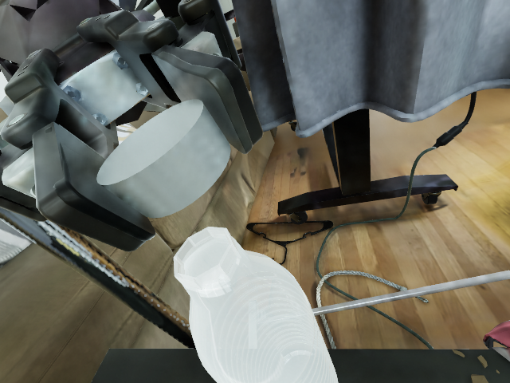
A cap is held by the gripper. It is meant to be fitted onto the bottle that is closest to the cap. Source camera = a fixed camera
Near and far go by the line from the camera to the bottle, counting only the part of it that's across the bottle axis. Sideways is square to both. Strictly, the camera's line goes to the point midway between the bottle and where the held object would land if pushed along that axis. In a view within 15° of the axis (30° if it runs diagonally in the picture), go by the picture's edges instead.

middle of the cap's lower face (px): [183, 171]
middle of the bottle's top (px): [202, 250]
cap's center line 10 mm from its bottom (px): [156, 143]
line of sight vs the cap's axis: 64.7°
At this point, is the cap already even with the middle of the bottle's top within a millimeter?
no
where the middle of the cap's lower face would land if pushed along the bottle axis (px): [230, 246]
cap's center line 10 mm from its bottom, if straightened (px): [162, 138]
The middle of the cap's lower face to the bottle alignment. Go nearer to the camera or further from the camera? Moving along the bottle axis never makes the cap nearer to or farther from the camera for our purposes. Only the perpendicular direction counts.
further
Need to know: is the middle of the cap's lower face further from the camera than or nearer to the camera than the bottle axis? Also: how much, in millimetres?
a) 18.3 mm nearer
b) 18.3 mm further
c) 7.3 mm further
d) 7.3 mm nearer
d
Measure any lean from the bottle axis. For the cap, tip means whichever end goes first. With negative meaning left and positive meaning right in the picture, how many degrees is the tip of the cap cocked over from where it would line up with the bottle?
10.8°
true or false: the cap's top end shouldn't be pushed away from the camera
false
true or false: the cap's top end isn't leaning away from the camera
true
